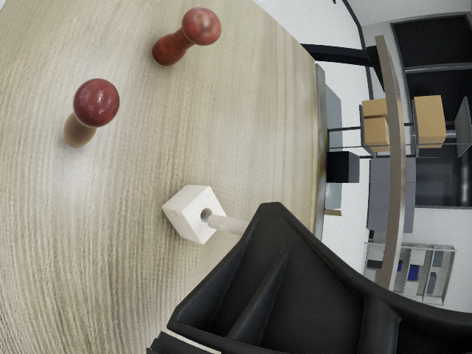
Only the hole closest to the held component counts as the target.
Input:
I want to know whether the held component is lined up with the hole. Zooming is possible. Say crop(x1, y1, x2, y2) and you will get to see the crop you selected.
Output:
crop(170, 150, 270, 250)
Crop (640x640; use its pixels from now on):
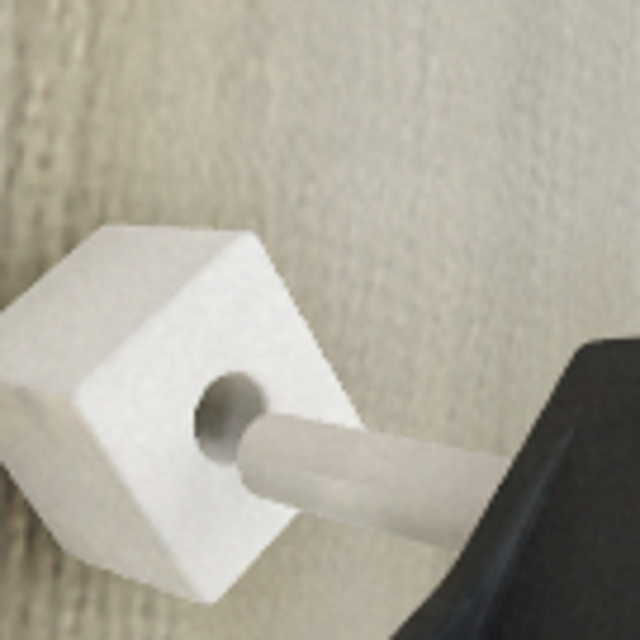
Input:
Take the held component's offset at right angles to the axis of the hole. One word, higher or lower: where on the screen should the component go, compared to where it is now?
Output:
higher
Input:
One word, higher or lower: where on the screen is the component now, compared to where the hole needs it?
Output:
lower
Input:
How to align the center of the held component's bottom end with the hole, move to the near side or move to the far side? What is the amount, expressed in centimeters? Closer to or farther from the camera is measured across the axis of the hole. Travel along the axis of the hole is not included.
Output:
0.4 cm to the far side
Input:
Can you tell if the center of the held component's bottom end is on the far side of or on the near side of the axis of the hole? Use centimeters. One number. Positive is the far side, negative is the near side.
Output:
-0.4
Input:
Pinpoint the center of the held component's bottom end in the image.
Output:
[270, 455]
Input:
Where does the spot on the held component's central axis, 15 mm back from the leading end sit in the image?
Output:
[375, 480]
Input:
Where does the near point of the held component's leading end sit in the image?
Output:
[236, 448]
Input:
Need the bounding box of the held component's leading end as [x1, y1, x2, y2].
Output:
[235, 411, 304, 499]
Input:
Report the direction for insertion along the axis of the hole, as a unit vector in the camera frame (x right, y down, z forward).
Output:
[-0.72, -0.01, 0.69]
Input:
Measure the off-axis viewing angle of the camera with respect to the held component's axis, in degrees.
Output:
41
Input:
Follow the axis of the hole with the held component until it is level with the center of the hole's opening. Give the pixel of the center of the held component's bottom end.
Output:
[204, 440]
